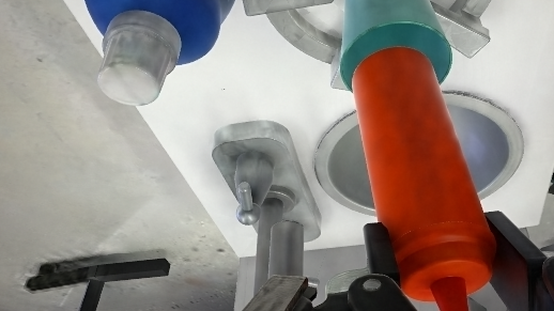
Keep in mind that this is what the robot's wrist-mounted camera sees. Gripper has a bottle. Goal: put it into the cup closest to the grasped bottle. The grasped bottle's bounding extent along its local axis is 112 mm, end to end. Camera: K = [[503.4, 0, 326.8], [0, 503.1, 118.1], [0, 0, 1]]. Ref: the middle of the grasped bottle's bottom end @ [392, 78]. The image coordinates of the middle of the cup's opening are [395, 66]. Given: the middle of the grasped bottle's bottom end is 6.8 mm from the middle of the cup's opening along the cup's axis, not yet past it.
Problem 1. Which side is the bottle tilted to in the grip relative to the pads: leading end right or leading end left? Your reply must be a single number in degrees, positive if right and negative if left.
-1

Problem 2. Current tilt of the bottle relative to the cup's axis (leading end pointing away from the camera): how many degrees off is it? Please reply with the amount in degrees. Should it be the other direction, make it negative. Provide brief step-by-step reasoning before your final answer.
Leading end at [392, 78]
50 mm back along its center line: [416, 170]
If it were straight, that would be at [406, 174]
The difference has a component of 1.9 px toward the camera
At about 1.62 px/mm, that's 1.9 / 1.62 = 1.2 mm
Its rear end leans asin(1.2 / 50) = 1° that way, so its leading end points away from the camera
Answer: +1

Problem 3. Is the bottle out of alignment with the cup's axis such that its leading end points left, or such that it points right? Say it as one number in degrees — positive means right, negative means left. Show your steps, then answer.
Leading end at [392, 78]
50 mm back along its center line: [416, 170]
If it were straight, that would be at [406, 174]
The difference has a component of 10.4 px right
At about 2.83 px/mm, that's 10.4 / 2.83 = 3.7 mm
Its rear end leans asin(3.7 / 50) = 4° that way, so its leading end points left
Answer: -4

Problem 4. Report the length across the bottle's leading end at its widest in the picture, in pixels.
83 px

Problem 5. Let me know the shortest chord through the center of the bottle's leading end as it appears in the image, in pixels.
60 px

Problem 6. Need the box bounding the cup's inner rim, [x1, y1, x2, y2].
[343, 23, 450, 102]

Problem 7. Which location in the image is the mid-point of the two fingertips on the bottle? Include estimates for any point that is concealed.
[433, 244]

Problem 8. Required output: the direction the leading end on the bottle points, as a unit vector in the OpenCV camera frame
[-0.09, -0.72, 0.69]

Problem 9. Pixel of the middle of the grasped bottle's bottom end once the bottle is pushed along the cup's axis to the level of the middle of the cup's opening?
[390, 67]

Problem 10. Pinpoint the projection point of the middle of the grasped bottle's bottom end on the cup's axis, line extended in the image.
[397, 77]
